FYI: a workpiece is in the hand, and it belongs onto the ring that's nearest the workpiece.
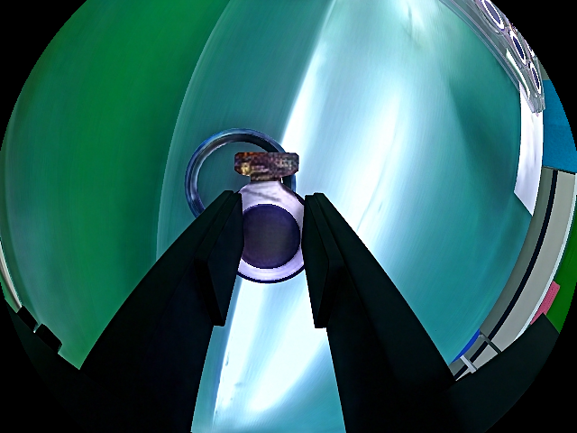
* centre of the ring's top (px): (237, 186)
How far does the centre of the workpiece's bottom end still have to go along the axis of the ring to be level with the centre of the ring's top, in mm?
Hard to tell from nearly end-on: roughly 0 to 9 mm. A look from the side would help.
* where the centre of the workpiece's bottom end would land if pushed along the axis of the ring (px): (265, 216)
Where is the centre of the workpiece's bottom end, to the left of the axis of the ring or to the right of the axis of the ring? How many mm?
11.4 mm right
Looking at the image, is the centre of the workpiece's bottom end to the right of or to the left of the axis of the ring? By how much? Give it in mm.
11.4 mm right
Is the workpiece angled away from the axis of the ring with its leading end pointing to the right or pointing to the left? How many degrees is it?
4° right
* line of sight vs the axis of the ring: 10°
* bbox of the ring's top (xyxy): [183, 128, 296, 241]
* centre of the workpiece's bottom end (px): (266, 220)
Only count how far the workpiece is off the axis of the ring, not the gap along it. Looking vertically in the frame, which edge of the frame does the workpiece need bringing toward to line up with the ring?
The top edge
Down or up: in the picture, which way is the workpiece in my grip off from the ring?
down
